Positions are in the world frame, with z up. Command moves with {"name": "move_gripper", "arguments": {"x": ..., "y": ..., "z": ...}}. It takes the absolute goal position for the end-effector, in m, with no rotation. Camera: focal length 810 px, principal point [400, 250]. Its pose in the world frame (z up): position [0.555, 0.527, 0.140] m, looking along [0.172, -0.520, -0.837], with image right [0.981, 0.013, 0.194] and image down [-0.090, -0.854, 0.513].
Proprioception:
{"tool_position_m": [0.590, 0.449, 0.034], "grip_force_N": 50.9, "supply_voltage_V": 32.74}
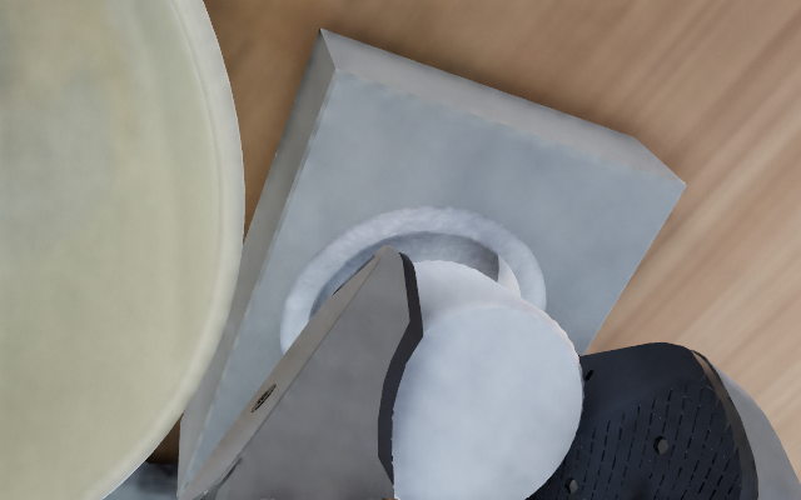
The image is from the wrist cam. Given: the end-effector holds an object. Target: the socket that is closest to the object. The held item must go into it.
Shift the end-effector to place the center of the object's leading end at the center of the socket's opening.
{"name": "move_gripper", "arguments": {"x": 0.590, "y": 0.450, "z": 0.025}}
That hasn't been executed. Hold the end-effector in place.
{"name": "move_gripper", "arguments": {"x": 0.590, "y": 0.449, "z": 0.034}}
